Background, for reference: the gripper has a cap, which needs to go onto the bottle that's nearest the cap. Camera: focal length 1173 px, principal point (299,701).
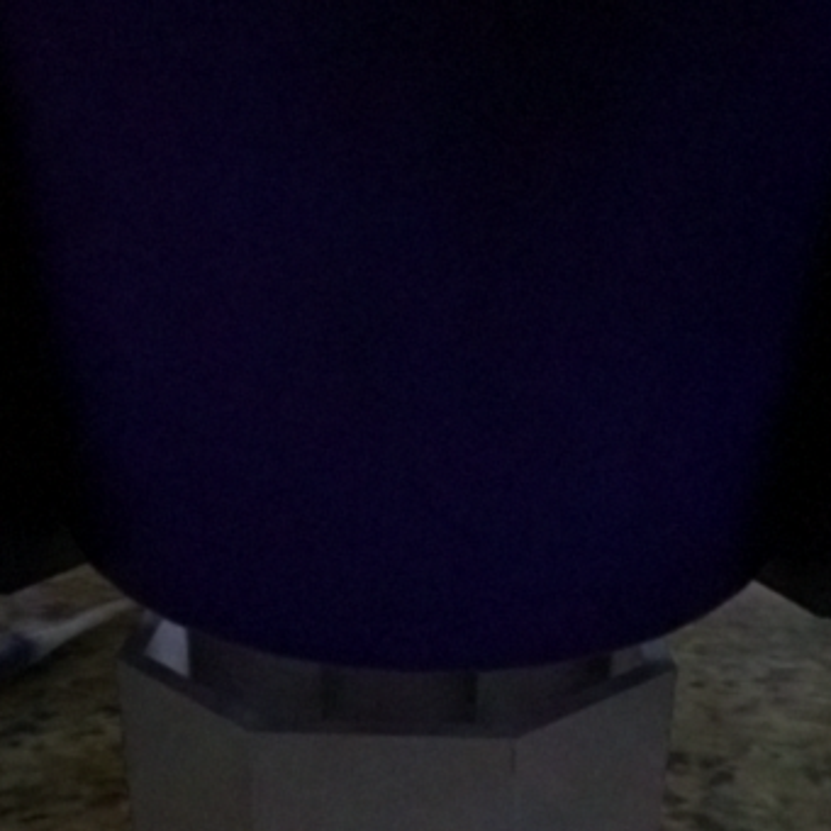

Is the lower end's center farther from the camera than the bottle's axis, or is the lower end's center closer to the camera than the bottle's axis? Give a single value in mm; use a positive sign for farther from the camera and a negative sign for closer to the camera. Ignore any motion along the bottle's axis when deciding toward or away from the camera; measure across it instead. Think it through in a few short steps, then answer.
Lower end at (414,505), bottle at (396,619)
Gap along the axis ≈ 7.1 mm
Pushed straight on, it lands at (412,630)
Its miss has a component of 10.3 px closer to the camera
Scale that way ≈ 6.38 px/mm
Offset = 10.3 / 6.38 = 1.6 mm
Final answer: -1.6
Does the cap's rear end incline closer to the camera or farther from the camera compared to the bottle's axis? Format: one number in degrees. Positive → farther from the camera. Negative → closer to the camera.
-10
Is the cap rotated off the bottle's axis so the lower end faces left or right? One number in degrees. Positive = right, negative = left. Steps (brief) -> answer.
Lower end at (414,505)
20 mm back along its center line: (433,81)
If it were straight, that would be at (421,78)
The difference has a component of 11.2 px right
At about 22.59 px/mm, that's 11.2 / 22.59 = 0.5 mm
Its rear end leans asin(0.5 / 20) = 1° that way, so its lower end points left
Final answer: -1
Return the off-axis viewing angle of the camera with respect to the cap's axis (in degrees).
65
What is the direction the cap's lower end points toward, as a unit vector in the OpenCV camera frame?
[0.01, 0.82, 0.57]
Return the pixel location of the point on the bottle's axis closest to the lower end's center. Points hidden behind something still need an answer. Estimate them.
(397,497)
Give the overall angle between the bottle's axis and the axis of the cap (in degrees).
10
